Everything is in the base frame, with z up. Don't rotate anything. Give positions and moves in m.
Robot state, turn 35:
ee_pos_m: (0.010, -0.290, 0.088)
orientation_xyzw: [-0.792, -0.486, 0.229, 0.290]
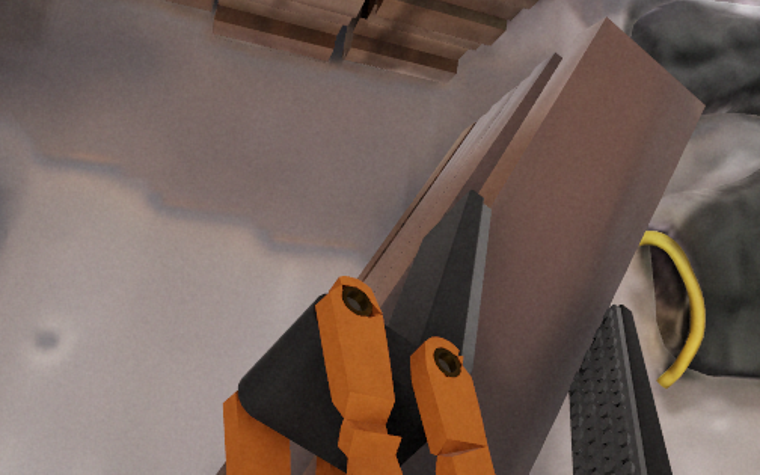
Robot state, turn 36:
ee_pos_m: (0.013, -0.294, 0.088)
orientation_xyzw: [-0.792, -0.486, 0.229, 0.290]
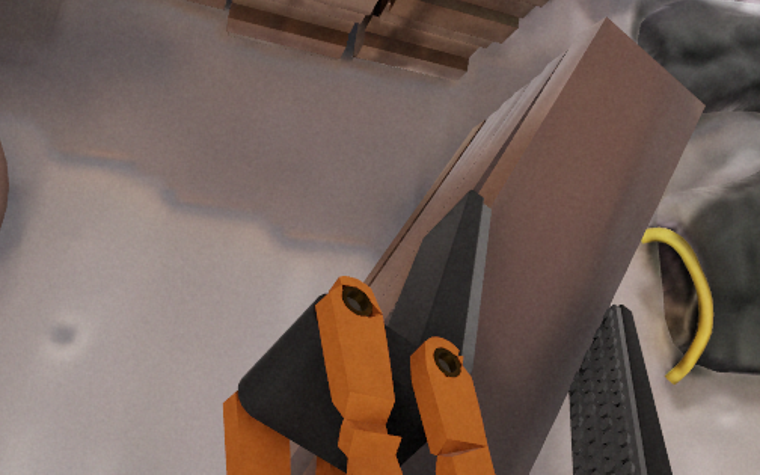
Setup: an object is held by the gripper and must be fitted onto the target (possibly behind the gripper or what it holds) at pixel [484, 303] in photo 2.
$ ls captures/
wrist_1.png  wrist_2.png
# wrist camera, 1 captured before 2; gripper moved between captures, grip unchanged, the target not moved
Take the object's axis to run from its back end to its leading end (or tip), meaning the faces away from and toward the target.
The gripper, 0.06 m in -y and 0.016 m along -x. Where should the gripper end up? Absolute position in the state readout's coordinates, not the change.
(-0.003, -0.354, 0.088)
